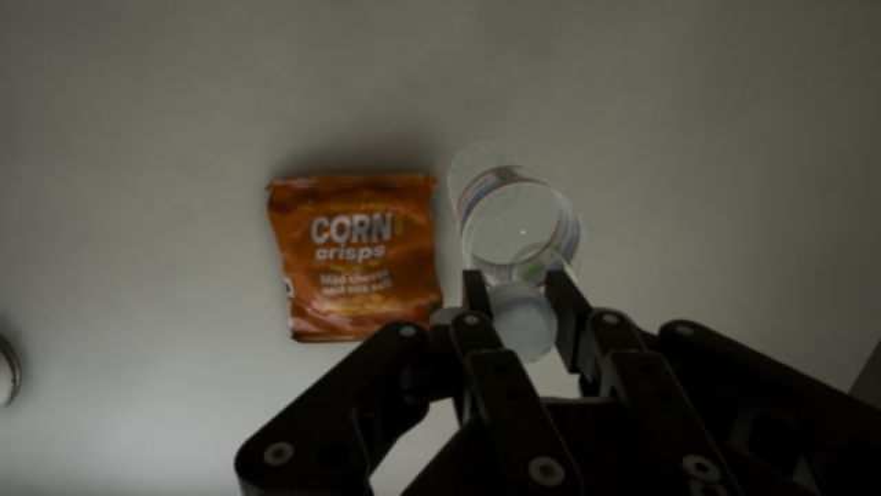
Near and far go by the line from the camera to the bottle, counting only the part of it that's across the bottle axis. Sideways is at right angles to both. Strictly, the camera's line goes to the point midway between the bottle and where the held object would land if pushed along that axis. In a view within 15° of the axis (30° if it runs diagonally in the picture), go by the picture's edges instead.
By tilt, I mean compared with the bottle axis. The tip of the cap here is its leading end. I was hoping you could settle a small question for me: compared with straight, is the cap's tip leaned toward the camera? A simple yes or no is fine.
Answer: No
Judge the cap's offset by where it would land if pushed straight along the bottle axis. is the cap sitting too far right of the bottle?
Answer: no
